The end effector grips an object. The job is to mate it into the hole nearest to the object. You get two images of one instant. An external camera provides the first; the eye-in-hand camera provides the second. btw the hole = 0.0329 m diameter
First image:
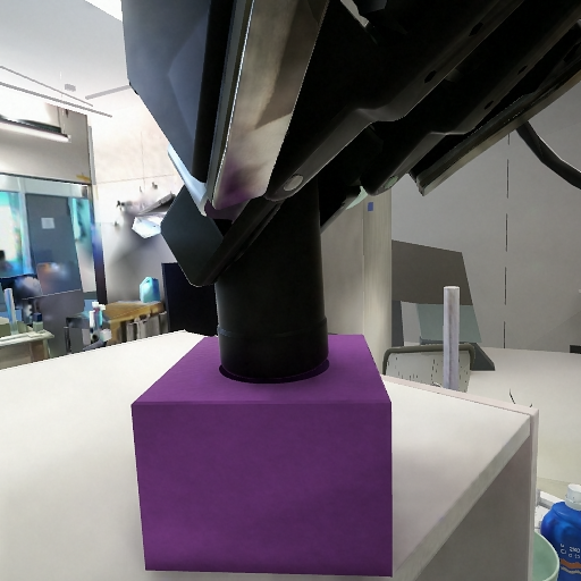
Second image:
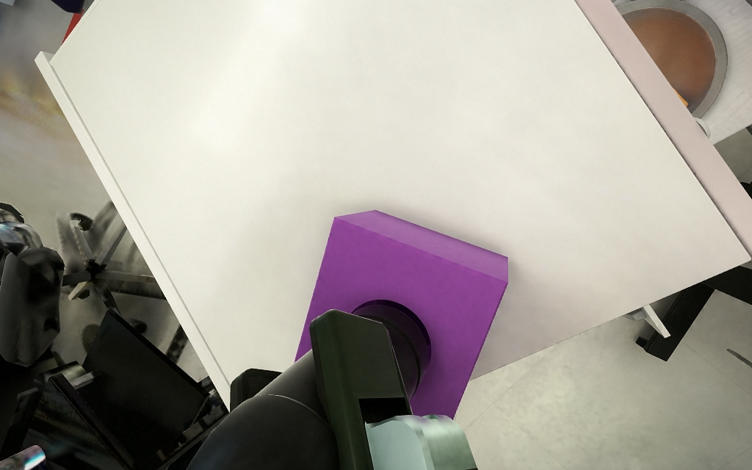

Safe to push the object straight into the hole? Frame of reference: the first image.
Not yet. Swing the object's back end 2° right and 3° away from the camera, pivoting on its leading end. Then slide it straight in.
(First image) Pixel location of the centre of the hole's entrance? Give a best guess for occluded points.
(274, 364)
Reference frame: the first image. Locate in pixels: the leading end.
(275, 361)
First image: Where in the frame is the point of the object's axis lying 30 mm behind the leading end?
(267, 260)
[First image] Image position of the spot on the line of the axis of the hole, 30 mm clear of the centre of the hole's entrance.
(270, 263)
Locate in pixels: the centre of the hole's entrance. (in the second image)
(384, 345)
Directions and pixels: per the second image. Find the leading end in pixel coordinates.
(384, 347)
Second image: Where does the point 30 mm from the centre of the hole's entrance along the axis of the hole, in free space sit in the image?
(351, 389)
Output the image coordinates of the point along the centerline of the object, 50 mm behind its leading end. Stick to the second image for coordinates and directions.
(306, 444)
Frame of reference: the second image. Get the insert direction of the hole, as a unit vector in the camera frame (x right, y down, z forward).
[0.33, -0.12, 0.94]
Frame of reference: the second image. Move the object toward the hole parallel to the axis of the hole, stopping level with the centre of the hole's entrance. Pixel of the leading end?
(385, 346)
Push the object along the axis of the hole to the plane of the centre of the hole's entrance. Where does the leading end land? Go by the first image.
(275, 364)
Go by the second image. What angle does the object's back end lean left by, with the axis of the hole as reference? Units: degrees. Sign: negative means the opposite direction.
2
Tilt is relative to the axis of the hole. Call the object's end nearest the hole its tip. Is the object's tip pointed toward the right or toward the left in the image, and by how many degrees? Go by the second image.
Toward the right, 2°
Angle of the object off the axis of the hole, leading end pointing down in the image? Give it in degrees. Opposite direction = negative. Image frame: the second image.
-2
